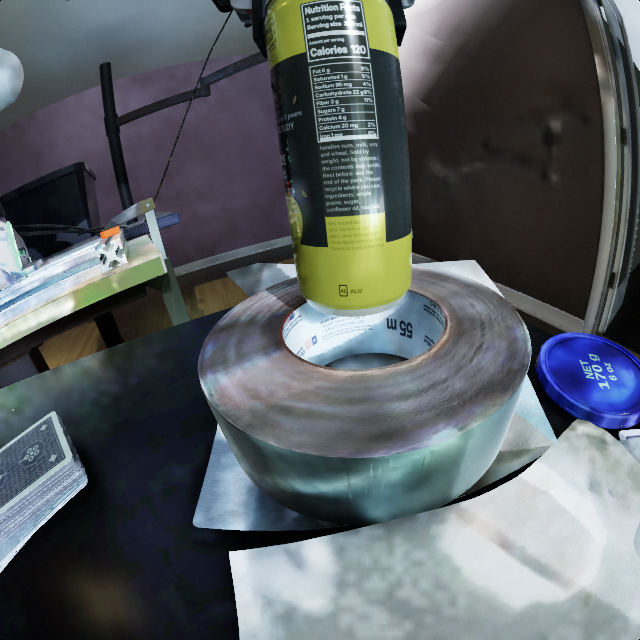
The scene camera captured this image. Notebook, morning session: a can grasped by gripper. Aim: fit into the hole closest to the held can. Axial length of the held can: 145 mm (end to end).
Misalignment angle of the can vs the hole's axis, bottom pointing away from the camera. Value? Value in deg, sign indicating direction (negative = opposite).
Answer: 0

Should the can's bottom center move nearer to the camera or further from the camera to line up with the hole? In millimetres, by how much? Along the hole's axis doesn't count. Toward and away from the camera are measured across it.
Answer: nearer, 16.7 mm

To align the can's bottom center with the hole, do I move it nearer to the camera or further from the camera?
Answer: nearer

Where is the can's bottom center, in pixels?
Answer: (355, 294)

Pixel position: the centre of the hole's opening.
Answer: (362, 318)

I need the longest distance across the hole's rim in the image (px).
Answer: 162 px

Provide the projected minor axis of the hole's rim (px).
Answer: 82 px

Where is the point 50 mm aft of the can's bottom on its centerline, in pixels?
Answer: (348, 194)

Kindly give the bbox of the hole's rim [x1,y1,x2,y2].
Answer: [282, 286, 444, 369]

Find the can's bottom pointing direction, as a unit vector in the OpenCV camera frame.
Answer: [0.11, 0.87, 0.48]

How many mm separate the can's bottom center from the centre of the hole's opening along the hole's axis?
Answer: 5.1 mm

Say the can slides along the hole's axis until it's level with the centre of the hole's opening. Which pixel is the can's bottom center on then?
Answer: (356, 303)

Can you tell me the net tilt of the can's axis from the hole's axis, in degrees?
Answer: 2 deg
